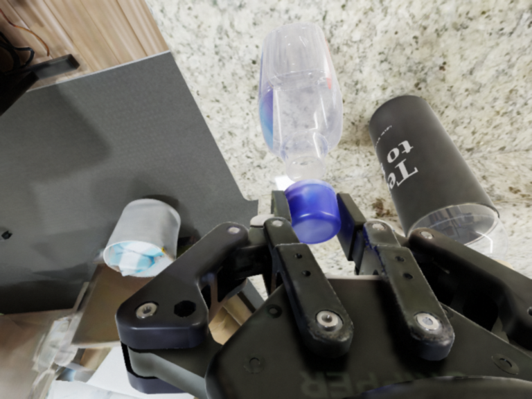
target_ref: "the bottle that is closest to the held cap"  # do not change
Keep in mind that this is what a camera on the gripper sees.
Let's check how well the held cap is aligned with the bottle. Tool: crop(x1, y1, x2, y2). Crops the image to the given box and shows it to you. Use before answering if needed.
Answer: crop(240, 120, 370, 250)
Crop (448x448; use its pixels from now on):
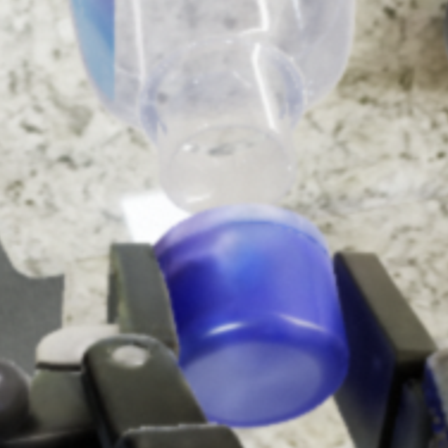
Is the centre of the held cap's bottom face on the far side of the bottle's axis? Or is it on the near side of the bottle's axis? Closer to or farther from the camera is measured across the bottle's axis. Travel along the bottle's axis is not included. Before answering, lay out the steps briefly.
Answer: Leading end at (236, 266), bottle at (227, 172)
Gap along the axis ≈ 24.7 mm
Pushed straight on, it lands at (226, 166)
Its miss has a component of 6.7 px to the near side
Scale that way ≈ 4.0 px/mm
Offset = 6.7 / 4.0 = 1.7 mm
Answer: near side
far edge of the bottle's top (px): (232, 220)
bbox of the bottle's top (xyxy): [159, 119, 297, 220]
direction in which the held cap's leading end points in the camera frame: [-0.01, -0.76, 0.65]
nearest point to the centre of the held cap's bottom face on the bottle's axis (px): (238, 273)
